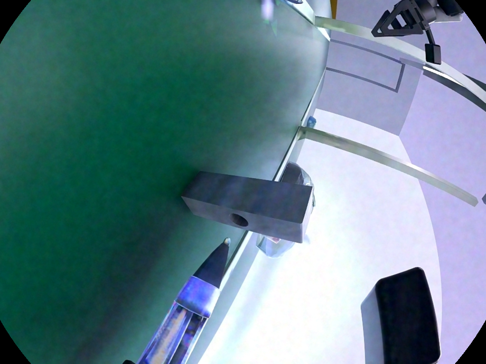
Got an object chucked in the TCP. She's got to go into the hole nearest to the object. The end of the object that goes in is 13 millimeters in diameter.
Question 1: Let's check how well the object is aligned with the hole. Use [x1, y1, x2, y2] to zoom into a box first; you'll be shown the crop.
[160, 200, 270, 310]
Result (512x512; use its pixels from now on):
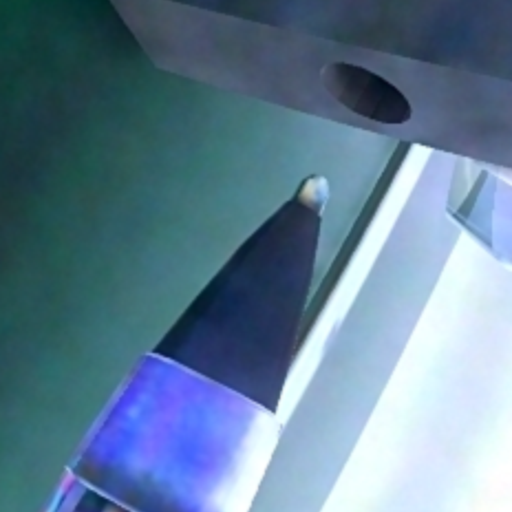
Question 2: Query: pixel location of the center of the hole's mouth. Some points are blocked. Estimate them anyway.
x=365, y=94
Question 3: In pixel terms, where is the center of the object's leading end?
x=319, y=178
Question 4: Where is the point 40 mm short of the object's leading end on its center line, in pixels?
x=186, y=436
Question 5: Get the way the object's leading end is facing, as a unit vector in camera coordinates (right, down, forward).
[0.39, -0.69, 0.61]
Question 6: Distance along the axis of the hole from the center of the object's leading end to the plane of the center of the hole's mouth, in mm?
13.6 mm
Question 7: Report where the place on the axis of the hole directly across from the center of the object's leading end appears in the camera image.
x=322, y=172
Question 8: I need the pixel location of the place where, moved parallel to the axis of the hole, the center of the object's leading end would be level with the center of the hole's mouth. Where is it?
x=362, y=101
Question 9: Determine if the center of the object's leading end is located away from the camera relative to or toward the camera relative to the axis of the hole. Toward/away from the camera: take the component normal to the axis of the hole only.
Away
